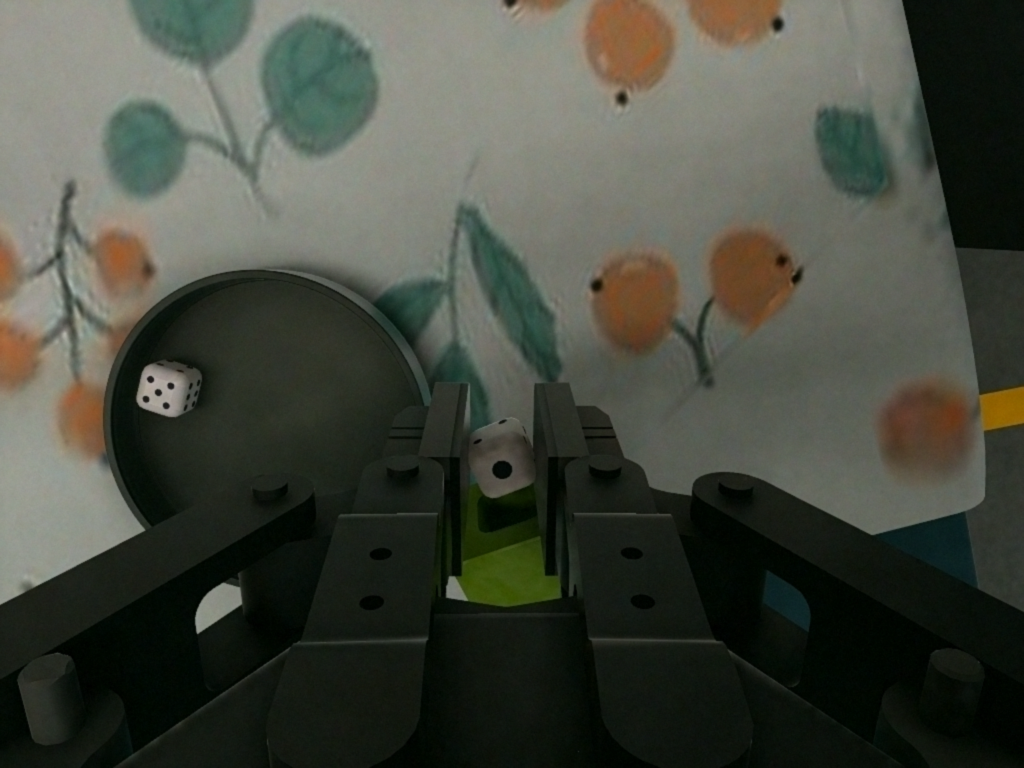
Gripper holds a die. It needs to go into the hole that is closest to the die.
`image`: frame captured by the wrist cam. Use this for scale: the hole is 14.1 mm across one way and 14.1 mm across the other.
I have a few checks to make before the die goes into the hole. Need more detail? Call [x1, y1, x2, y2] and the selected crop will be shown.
[450, 430, 600, 580]
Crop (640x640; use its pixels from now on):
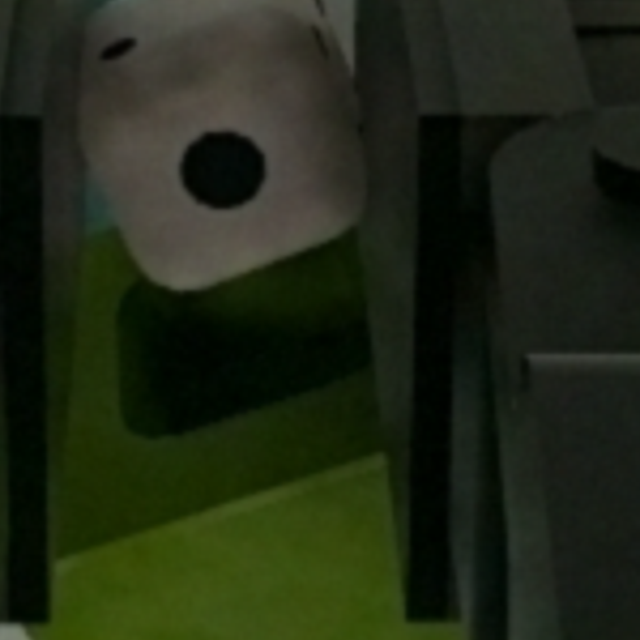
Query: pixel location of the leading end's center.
(271, 223)
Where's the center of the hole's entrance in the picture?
(250, 319)
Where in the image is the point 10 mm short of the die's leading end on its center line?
(189, 46)
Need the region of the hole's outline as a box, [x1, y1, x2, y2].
[114, 191, 397, 454]
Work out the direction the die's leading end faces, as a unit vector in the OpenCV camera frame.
[0.39, 0.87, 0.30]
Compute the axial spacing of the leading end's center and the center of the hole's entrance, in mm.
6.4 mm
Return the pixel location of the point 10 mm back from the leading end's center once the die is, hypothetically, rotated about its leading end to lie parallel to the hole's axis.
(196, 60)
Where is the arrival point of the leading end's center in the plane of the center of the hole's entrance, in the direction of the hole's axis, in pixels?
(317, 324)
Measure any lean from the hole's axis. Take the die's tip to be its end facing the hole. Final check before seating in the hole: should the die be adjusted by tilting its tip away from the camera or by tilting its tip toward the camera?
It should be adjusted by tilting its tip 10° away from the camera.
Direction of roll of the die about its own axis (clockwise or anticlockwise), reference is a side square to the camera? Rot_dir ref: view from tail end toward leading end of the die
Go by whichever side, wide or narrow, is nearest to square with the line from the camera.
clockwise
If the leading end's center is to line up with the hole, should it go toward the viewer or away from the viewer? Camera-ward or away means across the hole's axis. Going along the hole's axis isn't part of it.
away
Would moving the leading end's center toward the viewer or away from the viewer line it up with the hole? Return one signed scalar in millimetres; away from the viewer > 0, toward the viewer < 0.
2.8
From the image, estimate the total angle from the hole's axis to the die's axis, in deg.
10 deg
